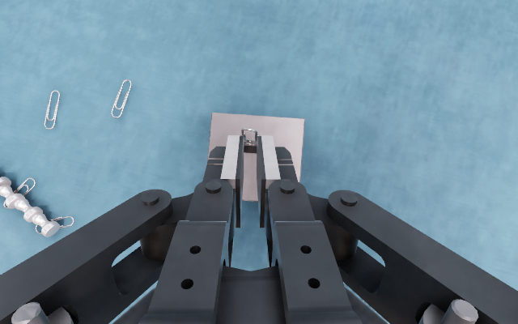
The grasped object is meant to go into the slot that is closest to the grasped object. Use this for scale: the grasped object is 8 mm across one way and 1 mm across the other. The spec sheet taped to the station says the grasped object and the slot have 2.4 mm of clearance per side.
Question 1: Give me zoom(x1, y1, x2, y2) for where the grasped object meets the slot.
zoom(210, 100, 310, 200)
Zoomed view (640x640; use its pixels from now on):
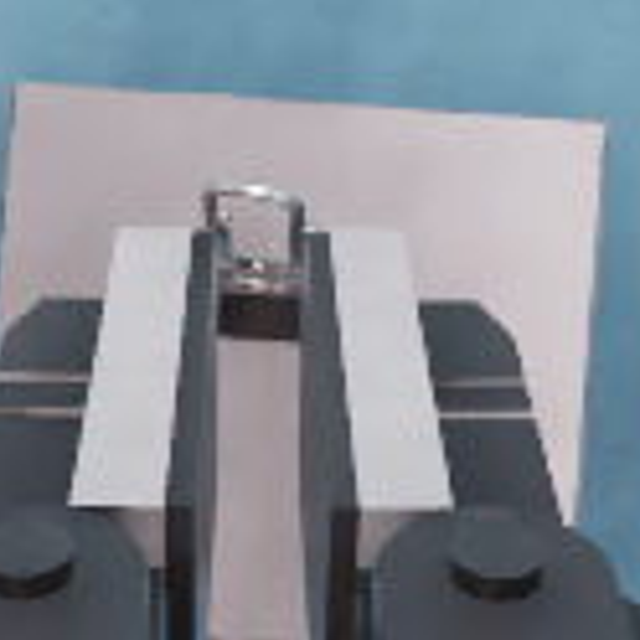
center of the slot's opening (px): (267, 306)
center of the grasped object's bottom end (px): (258, 284)
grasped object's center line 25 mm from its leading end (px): (258, 202)
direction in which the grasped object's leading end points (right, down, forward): [-0.03, 0.16, 0.99]
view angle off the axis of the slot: 8 deg
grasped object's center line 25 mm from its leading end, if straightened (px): (222, 237)
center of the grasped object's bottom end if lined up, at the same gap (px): (252, 288)
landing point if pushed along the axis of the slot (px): (272, 303)

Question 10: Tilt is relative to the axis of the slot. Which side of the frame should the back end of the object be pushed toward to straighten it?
Left

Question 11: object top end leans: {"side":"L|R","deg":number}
{"side":"R","deg":5}

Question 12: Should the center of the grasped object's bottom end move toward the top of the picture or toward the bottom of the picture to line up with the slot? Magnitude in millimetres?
0 mm

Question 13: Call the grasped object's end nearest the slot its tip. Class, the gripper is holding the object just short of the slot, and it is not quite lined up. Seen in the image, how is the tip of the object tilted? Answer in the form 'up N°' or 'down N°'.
down 5°

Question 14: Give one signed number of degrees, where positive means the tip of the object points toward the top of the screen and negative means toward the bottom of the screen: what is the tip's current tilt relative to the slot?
-5

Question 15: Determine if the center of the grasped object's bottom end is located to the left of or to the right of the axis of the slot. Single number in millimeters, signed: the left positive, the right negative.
0

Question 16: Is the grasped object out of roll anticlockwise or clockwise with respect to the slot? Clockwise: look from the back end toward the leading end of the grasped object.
clockwise

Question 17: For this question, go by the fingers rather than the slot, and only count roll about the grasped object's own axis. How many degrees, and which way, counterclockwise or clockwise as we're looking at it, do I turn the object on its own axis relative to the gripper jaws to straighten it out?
10 degrees counterclockwise
